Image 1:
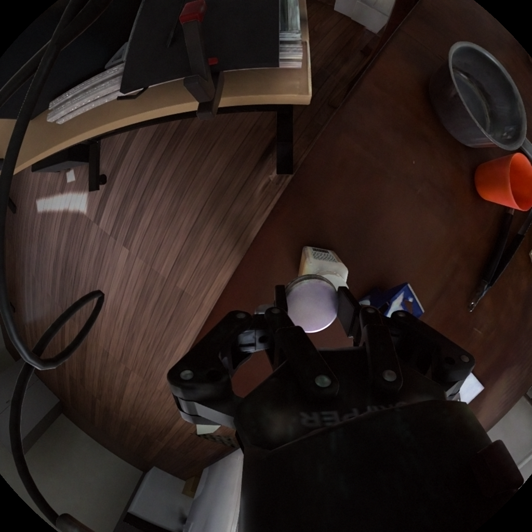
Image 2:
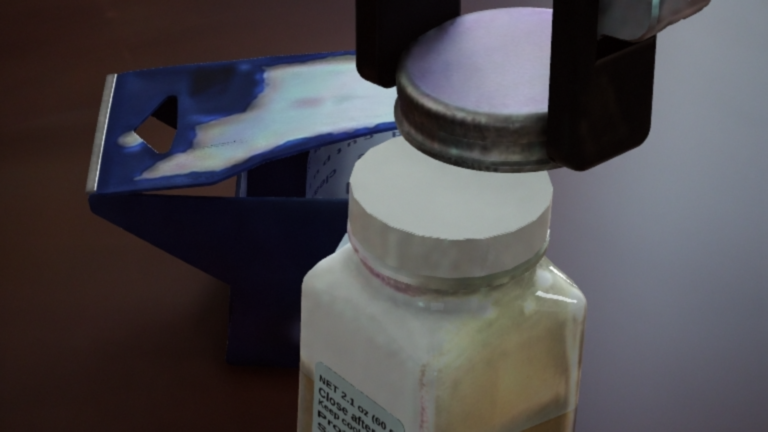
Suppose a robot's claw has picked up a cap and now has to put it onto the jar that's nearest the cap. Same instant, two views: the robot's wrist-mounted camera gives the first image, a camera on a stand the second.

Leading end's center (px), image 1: [309, 301]
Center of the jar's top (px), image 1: [327, 295]
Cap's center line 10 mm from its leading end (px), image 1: [311, 307]
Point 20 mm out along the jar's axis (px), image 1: [331, 305]
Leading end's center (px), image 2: [517, 112]
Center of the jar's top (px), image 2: [451, 183]
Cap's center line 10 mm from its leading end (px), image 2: [515, 63]
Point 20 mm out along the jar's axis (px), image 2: [457, 93]
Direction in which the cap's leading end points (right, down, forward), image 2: [0.05, 0.85, 0.52]
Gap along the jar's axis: 26.0 mm
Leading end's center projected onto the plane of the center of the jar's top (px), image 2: [507, 232]
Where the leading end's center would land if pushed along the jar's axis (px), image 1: [307, 289]

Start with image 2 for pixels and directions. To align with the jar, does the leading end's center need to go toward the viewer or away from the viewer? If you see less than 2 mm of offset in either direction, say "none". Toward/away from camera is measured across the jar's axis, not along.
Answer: Away

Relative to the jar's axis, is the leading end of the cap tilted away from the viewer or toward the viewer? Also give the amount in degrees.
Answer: 1 deg toward

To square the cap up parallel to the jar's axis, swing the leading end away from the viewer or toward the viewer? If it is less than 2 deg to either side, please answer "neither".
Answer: neither

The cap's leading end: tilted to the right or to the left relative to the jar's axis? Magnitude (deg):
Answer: 5 deg right

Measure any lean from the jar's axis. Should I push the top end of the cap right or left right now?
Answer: Right

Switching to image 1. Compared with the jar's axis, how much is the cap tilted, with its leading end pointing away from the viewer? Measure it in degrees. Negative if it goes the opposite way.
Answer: 1

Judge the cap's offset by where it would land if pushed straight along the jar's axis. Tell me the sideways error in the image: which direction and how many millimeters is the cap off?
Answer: Left, 15.8 mm

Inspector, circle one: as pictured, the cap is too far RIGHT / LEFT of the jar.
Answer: Left
